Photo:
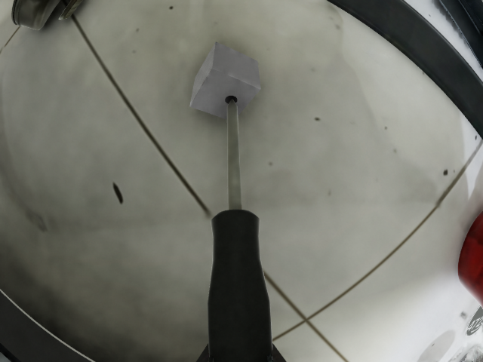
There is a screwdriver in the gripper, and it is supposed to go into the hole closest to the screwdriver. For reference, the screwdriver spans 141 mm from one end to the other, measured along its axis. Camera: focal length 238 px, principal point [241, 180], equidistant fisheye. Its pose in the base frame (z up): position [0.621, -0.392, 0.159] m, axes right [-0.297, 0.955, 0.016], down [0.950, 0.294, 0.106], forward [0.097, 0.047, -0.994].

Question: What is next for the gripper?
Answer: Tilt the screwdriver's rear end 2° away from the camera, pivoting on its leading end. Move the screwdriver 1.9 mm away from the camera. Then push it straight in.
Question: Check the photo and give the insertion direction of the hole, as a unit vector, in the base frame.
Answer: [-0.78, -0.25, -0.57]
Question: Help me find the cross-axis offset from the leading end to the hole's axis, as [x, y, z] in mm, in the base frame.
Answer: [1.2, -0.2, -1.5]
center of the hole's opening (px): [231, 100]
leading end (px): [232, 99]
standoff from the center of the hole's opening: 1.8 mm
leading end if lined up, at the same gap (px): [231, 102]
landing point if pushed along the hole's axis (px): [232, 97]
